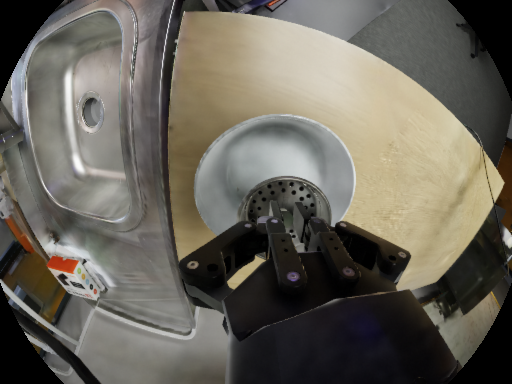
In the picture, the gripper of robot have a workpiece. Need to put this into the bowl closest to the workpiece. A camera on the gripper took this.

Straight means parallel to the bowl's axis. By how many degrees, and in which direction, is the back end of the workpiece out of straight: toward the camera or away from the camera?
13°, toward the camera
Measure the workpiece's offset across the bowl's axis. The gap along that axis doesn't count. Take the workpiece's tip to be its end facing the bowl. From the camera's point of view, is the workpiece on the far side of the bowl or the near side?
The near side
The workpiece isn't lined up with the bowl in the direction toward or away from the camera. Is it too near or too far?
Too near
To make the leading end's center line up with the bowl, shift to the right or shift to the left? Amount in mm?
Left, 1.3 mm
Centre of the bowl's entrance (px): (278, 200)
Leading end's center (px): (282, 212)
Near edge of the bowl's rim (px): (259, 117)
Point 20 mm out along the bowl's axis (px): (280, 211)
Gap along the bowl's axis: 25.7 mm
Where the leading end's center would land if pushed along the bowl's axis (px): (279, 197)
